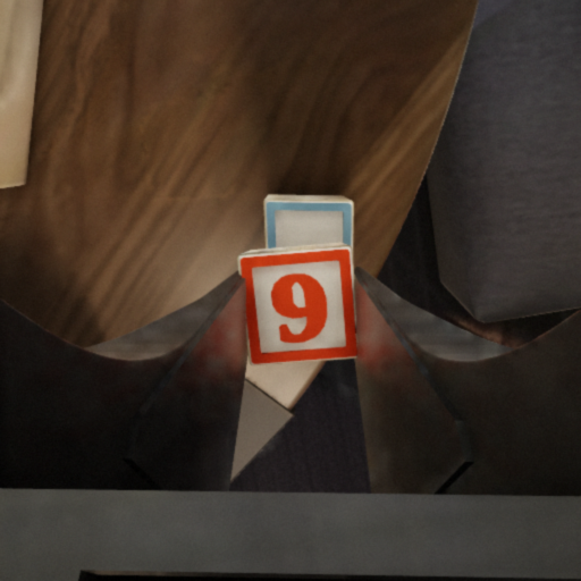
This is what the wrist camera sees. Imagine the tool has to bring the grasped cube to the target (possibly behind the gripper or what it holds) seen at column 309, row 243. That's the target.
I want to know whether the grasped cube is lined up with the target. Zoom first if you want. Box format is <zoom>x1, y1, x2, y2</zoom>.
<zoom>180, 170, 440, 430</zoom>
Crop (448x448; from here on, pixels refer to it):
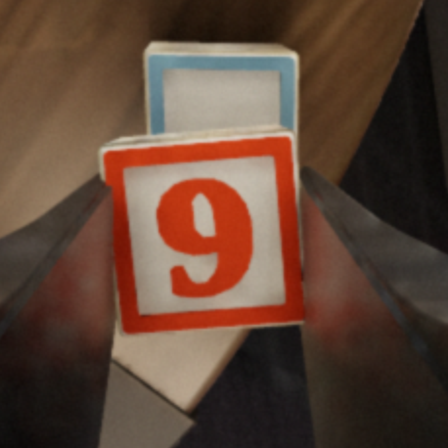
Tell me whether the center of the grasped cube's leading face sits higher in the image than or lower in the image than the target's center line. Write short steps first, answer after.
Leading end at (206, 212), target at (222, 126)
Gap along the axis ≈ 14.7 mm
Pushed straight on, it lands at (207, 191)
Its miss has a component of 64.8 px toward the bottom of the picture
Scale that way ≈ 4.94 px/mm
Offset = 64.8 / 4.94 = 13.1 mm
=> Lower
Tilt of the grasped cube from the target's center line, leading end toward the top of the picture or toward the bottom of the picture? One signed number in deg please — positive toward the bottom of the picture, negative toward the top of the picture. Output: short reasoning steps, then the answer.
Leading end at (206, 212)
20 mm back along its center line: (205, 233)
If it were straight, that would be at (206, 248)
The difference has a component of 14.3 px toward the top of the picture
At about 5.91 px/mm, that's 14.3 / 5.91 = 2.4 mm
Its rear end leans asin(2.4 / 20) = 7° that way, so its leading end points toward the bottom of the picture
=> 7
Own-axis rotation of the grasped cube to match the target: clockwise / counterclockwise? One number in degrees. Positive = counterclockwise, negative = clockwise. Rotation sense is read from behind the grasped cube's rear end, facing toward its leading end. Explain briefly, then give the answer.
Across its leading end, its midline runs from (126, 219) to (287, 205)
Matched to the target, that would run from (126, 211) to (287, 212)
So it's rolled about 5° counterclockwise
=> -5
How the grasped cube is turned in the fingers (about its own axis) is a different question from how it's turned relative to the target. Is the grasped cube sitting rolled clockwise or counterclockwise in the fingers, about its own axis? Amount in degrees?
Counterclockwise, 5 degrees
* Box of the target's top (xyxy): [147, 54, 298, 195]
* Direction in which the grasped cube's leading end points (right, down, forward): [0.03, -0.16, 0.99]
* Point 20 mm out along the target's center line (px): (224, 148)
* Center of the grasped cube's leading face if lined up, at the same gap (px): (223, 142)
